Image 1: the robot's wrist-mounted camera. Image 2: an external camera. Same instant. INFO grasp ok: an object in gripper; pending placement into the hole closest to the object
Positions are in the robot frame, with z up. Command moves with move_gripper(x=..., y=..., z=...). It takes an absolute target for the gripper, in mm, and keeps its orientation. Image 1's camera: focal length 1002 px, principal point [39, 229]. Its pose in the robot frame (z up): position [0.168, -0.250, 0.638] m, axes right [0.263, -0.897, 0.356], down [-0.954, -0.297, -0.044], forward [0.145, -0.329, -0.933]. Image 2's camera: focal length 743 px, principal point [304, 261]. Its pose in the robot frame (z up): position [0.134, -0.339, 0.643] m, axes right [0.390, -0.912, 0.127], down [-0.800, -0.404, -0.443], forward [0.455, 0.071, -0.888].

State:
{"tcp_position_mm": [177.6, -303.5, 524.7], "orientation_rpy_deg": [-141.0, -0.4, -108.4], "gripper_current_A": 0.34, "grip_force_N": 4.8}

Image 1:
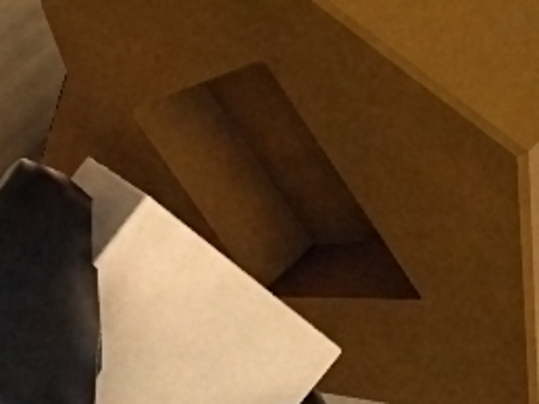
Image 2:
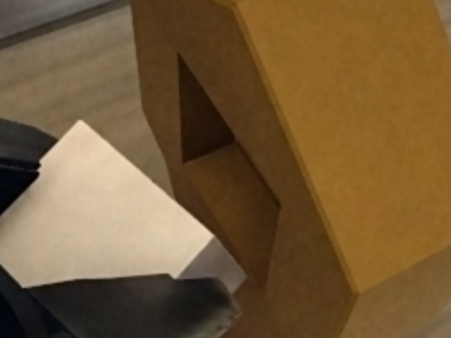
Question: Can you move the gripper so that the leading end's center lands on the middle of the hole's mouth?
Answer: move_gripper(x=185.6, y=-309.2, z=524.8)
